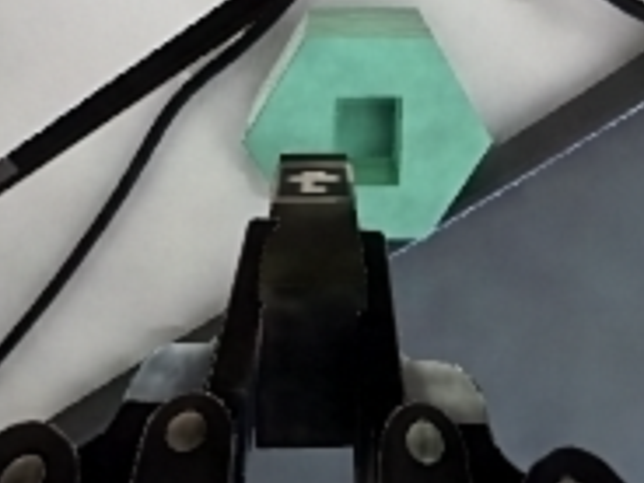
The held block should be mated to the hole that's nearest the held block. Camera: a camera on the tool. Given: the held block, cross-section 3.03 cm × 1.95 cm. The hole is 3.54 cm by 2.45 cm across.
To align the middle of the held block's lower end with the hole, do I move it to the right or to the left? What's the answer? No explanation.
right
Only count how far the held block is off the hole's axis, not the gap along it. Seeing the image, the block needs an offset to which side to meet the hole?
The right
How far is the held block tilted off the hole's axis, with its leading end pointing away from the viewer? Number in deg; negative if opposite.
6
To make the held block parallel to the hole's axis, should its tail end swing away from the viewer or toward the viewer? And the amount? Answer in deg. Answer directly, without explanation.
away, 6°
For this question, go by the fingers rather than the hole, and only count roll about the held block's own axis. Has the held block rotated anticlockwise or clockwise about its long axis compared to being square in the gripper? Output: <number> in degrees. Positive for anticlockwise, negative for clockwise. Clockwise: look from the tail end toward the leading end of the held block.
3
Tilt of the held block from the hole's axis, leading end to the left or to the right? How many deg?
left, 2°
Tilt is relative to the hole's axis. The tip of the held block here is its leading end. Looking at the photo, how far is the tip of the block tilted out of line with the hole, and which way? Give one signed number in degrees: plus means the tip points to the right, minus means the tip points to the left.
-2°
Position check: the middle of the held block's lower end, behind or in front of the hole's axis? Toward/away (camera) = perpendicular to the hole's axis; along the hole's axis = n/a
in front
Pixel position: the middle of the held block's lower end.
(313, 186)
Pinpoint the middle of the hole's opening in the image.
(367, 142)
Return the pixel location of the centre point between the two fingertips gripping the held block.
(316, 263)
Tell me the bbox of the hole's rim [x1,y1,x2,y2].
[333, 96, 402, 186]
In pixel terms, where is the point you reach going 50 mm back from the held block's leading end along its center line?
(311, 301)
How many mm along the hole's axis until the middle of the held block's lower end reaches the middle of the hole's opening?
Hard to tell from this far: probably 37 to 60 mm. A closer look would settle it.
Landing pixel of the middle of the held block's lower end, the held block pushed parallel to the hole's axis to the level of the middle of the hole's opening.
(316, 122)
